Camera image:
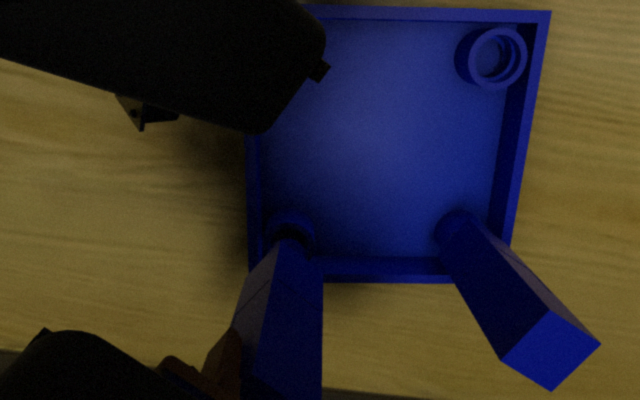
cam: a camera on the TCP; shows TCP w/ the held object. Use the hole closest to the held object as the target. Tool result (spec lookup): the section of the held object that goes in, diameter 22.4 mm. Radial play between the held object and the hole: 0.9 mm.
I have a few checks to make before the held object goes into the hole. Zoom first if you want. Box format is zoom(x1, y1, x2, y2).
zoom(220, 170, 390, 340)
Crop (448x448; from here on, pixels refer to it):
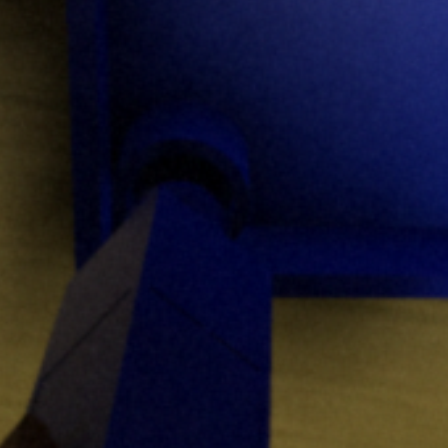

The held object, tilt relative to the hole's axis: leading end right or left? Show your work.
Leading end at (179, 221)
50 mm back along its center line: (157, 347)
If it were straight, that would be at (168, 343)
The difference has a component of 10.4 px left
At about 5.49 px/mm, that's 10.4 / 5.49 = 1.9 mm
Its rear end leans asin(1.9 / 50) = 2° that way, so its leading end points right
Answer: Right

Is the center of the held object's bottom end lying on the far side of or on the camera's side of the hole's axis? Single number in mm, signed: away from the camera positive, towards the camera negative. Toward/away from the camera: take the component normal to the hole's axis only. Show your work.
Leading end at (179, 221), hole at (180, 202)
Gap along the axis ≈ 10.0 mm
Pushed straight in, it lands at (181, 201)
Its miss has a component of 1.0 px towards the camera
Scale that way ≈ 3.97 px/mm
Offset = 1.0 / 3.97 = 0.3 mm
Answer: -0.3

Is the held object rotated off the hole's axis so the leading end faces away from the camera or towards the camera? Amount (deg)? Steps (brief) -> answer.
If it were straight, the held object would be seen about 26° from end-on
It's seen about 28° from end-on
Its rear end leans 28 - 26 = 2° away from the camera, so its leading end points towards the camera
Answer: Towards, 2°

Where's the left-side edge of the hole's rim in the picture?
(126, 198)

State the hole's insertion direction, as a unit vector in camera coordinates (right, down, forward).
[-0.03, -0.34, 0.94]

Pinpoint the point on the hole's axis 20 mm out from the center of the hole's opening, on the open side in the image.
(176, 243)

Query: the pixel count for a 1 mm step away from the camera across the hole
4.0

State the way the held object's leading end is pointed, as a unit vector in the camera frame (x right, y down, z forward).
[0.01, -0.35, 0.94]

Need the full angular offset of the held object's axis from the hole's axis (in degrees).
2°
